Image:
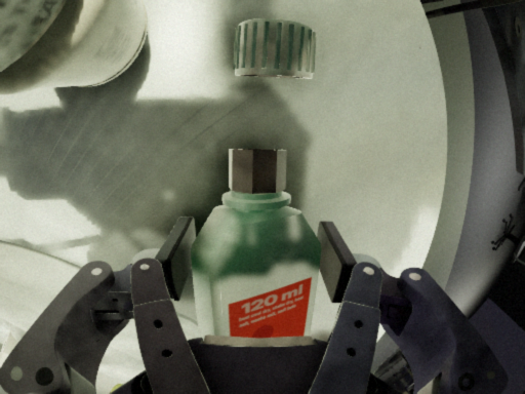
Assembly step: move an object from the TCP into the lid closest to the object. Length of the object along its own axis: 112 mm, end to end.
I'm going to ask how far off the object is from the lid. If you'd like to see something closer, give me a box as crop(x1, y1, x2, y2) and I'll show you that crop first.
crop(70, 0, 360, 290)
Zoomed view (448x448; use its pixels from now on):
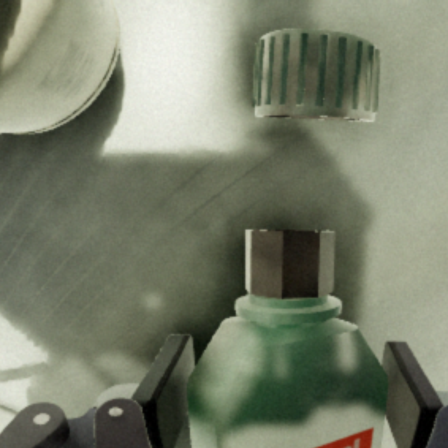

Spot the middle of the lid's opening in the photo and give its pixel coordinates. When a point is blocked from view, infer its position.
(314, 116)

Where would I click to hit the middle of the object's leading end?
(289, 229)

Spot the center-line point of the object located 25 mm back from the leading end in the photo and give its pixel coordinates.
(287, 318)

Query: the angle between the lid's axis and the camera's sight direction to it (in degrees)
87

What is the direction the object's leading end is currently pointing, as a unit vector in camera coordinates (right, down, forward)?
[0.03, -0.98, -0.20]

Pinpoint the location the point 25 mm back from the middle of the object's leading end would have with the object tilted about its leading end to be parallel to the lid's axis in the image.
(286, 311)

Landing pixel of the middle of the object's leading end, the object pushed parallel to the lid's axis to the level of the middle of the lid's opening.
(294, 116)

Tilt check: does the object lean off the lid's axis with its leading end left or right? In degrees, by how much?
1° left

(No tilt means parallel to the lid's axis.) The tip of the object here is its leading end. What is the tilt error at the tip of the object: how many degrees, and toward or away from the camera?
14° away from the camera

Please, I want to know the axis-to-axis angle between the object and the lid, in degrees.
14

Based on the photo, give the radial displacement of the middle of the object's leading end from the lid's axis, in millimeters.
5.5
